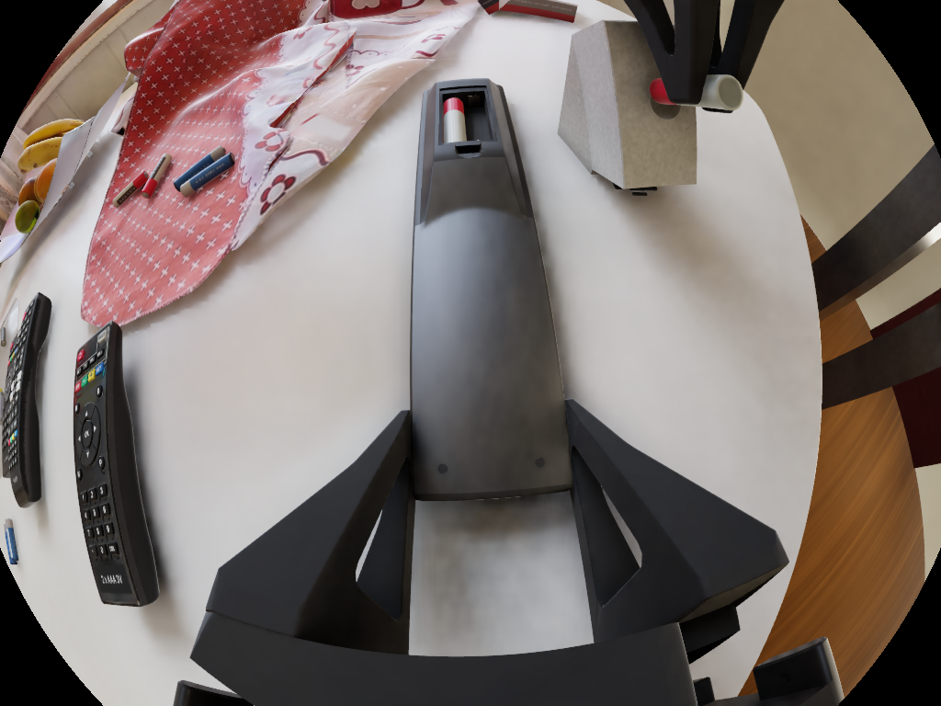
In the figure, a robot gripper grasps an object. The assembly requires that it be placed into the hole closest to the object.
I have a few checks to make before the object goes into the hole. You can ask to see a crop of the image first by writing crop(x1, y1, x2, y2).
crop(610, 30, 710, 130)
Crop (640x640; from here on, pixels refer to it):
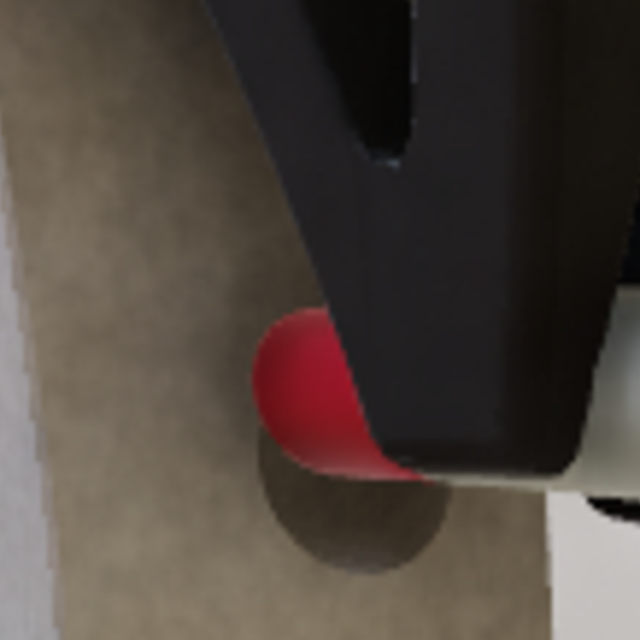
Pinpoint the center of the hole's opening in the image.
[357, 464]
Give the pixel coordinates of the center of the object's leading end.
[317, 392]
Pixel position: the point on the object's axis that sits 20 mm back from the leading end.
[489, 391]
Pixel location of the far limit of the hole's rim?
[452, 474]
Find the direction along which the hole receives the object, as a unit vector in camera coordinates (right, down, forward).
[-0.03, -0.65, 0.76]
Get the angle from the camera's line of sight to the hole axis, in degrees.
31
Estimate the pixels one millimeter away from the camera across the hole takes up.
14.1
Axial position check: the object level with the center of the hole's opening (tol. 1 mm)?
yes
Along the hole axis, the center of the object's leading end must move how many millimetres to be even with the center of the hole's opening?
1 mm
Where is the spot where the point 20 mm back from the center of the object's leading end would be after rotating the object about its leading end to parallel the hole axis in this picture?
[506, 409]
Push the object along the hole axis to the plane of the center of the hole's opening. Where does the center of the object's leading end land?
[309, 391]
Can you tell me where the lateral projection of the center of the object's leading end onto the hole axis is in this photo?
[364, 465]
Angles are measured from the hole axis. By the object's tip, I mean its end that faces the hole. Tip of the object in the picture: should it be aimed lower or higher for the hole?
higher
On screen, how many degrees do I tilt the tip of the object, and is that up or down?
2°, up
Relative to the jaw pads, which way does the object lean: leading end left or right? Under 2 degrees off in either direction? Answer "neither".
neither
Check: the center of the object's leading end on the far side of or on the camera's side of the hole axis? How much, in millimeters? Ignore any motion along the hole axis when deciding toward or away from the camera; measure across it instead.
3 mm to the camera's side
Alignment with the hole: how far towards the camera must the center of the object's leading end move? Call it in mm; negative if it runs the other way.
-3
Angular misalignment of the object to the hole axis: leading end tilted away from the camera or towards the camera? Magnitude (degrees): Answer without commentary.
3 degrees away
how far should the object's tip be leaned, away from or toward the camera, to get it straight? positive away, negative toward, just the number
-3°
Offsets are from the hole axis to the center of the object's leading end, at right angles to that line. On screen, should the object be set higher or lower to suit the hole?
lower
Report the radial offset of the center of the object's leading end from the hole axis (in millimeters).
5
